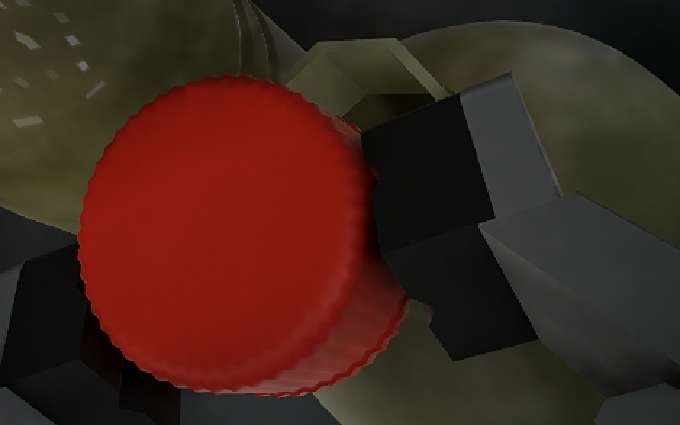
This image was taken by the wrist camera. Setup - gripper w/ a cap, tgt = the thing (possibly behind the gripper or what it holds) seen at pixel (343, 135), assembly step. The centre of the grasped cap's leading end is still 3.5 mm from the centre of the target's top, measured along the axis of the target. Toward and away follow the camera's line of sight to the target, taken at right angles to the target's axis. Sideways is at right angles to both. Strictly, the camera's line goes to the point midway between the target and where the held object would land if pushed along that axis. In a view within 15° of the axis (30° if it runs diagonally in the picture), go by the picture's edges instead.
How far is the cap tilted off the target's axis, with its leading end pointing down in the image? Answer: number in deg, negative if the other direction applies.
-1.3
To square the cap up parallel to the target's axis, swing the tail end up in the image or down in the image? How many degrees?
Up, 1.3 degrees
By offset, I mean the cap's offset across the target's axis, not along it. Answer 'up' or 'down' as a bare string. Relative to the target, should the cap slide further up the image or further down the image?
up
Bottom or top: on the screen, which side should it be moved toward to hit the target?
top
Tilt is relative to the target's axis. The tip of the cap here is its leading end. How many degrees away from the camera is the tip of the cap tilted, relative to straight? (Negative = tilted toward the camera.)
7.2°
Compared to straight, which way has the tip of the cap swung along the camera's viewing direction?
Away from the camera
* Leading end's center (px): [282, 248]
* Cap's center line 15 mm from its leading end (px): [224, 230]
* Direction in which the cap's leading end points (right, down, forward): [0.41, 0.23, 0.88]
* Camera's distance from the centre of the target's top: 10.1 cm
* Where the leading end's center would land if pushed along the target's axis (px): [296, 254]
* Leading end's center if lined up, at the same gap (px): [331, 125]
